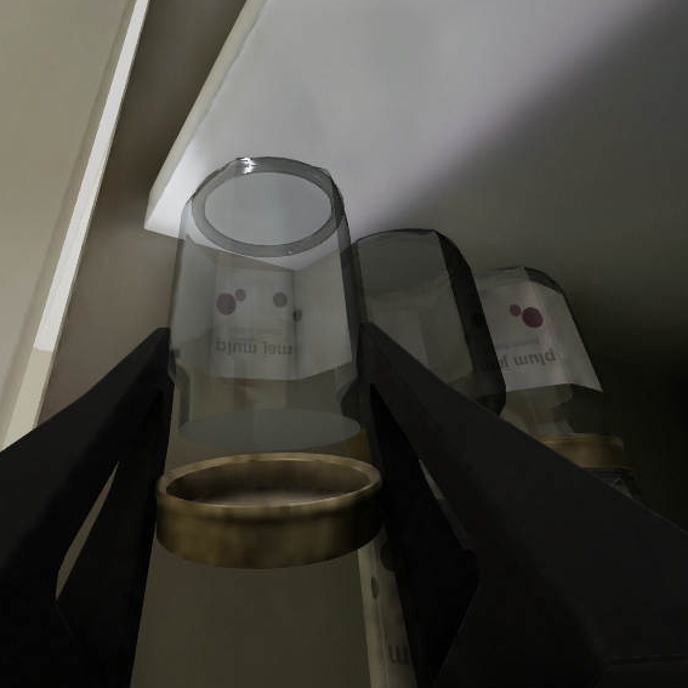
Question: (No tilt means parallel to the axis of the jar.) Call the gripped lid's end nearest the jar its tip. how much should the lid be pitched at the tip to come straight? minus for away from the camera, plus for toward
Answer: -19.8°
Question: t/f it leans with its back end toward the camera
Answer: false
